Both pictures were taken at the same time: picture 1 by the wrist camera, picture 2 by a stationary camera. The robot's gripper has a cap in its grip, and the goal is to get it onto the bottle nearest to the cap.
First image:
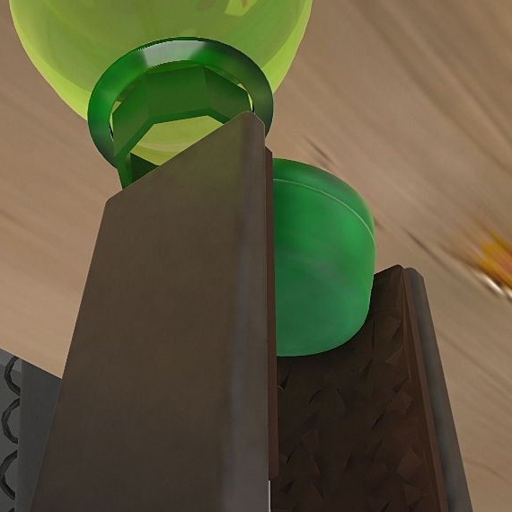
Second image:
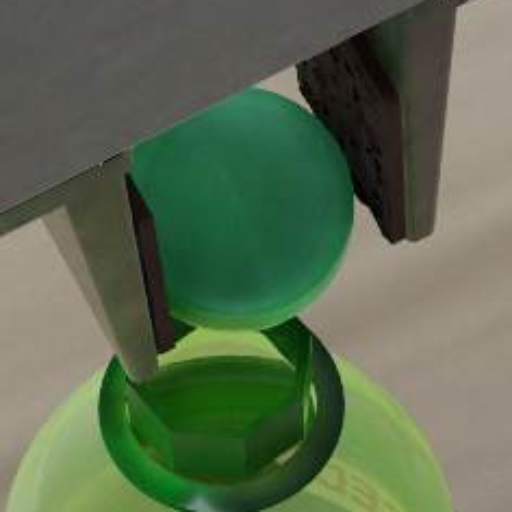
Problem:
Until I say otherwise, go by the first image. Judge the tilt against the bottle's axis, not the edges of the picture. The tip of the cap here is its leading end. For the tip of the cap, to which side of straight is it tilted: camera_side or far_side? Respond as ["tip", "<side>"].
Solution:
["tip", "camera_side"]
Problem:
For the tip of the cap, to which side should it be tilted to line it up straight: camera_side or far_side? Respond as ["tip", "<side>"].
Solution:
["tip", "far_side"]
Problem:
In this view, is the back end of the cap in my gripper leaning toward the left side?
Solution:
Yes
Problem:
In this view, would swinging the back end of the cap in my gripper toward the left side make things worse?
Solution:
Yes
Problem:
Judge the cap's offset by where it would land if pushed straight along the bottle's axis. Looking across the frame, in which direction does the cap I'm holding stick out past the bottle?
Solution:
To the right.
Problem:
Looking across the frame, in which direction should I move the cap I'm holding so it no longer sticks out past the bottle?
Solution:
To the left.
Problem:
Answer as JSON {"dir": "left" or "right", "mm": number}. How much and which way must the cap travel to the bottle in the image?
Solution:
{"dir": "left", "mm": 11.8}
